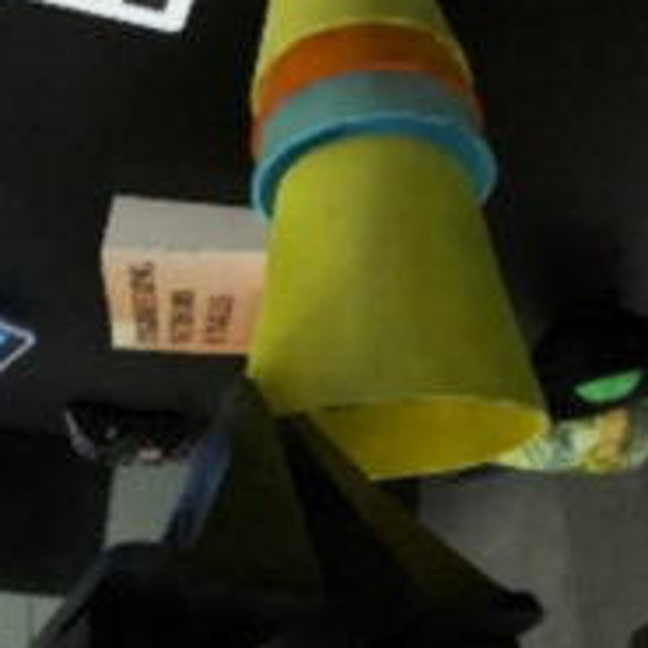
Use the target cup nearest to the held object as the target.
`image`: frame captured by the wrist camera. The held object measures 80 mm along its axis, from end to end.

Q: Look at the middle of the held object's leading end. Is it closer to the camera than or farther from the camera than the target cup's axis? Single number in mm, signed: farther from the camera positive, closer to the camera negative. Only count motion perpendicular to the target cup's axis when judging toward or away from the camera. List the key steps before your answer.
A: Leading end at [374, 189], target cup at [375, 193]
Gap along the axis ≈ 3.2 mm
Pushed straight in, it lands at [372, 181]
Its miss has a component of 12.1 px closer to the camera
Scale that way ≈ 1.71 px/mm
Offset = 12.1 / 1.71 = 7.1 mm
=> -7.1
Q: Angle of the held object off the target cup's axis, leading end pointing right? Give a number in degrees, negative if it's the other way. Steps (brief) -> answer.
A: Leading end at [374, 189]
50 mm back along its center line: [384, 339]
If it were straight, that would be at [393, 342]
The difference has a component of 7.9 px left
At about 3.73 px/mm, that's 7.9 / 3.73 = 2.1 mm
Its back end leans asin(2.1 / 50) = 2° that way, so its leading end points right
=> 2
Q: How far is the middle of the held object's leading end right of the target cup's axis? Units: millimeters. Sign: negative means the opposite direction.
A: -0.2
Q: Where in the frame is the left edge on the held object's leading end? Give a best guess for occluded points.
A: [283, 198]
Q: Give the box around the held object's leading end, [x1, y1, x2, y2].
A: [283, 129, 463, 237]
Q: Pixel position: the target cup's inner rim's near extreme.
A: [365, 121]
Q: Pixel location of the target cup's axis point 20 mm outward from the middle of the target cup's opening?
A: [382, 248]
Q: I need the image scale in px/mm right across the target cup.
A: 3.1
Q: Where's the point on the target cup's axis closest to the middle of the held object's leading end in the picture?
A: [376, 201]
